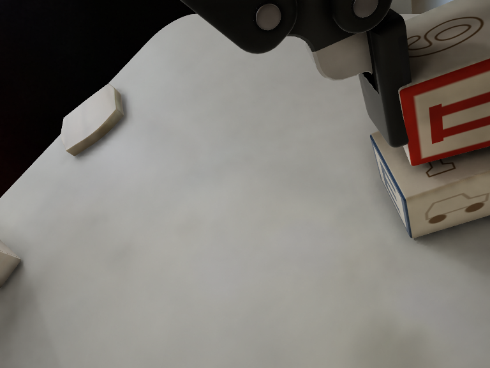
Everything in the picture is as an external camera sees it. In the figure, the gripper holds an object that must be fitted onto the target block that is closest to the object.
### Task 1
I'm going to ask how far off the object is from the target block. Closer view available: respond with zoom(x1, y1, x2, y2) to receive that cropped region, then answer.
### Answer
zoom(230, 0, 490, 260)
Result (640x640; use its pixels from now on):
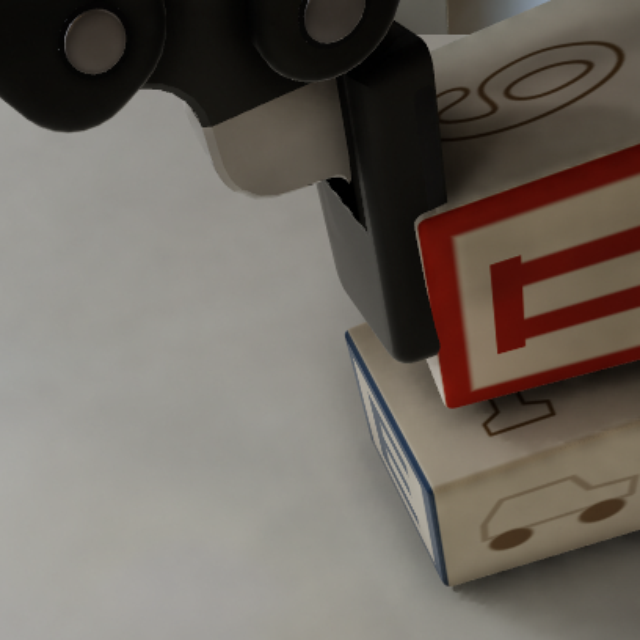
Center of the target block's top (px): [499, 359]
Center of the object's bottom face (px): [538, 295]
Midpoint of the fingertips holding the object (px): [538, 263]
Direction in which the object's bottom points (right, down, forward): [0.45, 0.58, 0.67]
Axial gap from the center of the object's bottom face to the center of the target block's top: 0.0018 m
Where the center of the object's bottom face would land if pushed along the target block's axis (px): [538, 304]
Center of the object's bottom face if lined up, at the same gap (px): [499, 350]
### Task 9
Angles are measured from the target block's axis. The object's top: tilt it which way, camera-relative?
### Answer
Toward the camera.
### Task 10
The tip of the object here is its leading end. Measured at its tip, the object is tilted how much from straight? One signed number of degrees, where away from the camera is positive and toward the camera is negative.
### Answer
-4.6°
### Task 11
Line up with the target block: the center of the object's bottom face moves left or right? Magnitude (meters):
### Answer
Left, 0.0043 m
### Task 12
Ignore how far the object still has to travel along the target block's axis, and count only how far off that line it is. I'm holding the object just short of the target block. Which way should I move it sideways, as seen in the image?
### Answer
Left.
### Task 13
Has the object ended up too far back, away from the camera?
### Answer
Yes
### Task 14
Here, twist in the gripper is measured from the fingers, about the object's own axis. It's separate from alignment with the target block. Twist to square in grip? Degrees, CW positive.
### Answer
-7.8°
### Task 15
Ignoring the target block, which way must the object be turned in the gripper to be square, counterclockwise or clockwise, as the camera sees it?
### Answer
It must be turned counterclockwise in the gripper.
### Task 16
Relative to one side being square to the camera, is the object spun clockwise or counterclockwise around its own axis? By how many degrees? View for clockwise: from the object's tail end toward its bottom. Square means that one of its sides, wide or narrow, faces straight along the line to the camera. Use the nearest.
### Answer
Counterclockwise, 17.2 deg
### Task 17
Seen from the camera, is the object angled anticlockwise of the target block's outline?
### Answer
No
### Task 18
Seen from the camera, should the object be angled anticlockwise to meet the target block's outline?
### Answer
Yes
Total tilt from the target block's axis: 5.0 deg
